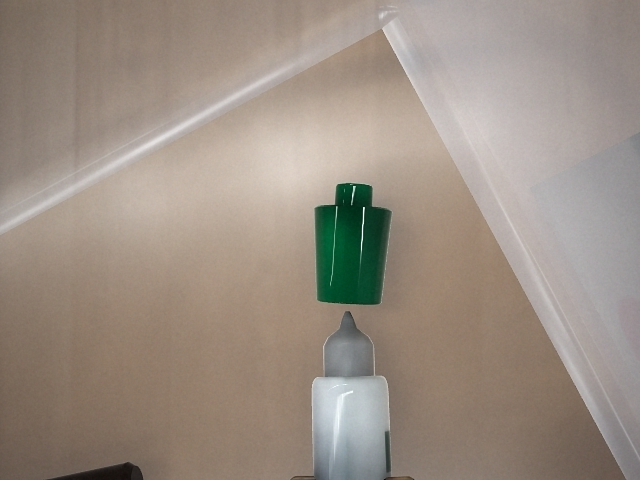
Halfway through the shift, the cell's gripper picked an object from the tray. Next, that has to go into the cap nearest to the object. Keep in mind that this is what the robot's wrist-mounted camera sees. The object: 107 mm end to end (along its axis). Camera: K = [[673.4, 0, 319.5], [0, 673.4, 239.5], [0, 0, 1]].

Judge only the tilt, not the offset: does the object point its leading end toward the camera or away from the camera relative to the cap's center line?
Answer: away
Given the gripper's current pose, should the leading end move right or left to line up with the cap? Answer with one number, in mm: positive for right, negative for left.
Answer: 0.2
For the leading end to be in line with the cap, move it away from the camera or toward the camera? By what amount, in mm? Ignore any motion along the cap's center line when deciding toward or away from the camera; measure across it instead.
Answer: Can't tell exactly from this view: somewhere between 9.0 mm toward and 10.0 mm away. A closer look or another angle would help.
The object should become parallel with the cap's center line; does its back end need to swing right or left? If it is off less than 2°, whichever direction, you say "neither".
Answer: left
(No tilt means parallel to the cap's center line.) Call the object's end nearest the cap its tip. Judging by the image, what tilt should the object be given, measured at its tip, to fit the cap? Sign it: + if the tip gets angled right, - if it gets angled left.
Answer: 5°
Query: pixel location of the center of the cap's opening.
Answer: (348, 302)
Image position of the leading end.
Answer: (347, 311)
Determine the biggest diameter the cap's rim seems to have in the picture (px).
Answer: 59
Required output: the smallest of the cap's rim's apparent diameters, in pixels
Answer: 3
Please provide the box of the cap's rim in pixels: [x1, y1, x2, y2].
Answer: [319, 300, 378, 304]
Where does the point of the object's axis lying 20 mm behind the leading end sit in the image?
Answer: (350, 398)
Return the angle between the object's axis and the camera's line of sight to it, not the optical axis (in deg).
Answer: 85
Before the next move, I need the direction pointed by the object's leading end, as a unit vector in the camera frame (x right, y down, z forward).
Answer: [-0.02, -0.98, 0.20]
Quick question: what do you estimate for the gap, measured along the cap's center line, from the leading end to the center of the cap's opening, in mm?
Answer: 2.3
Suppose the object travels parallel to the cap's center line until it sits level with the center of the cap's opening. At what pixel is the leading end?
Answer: (347, 301)
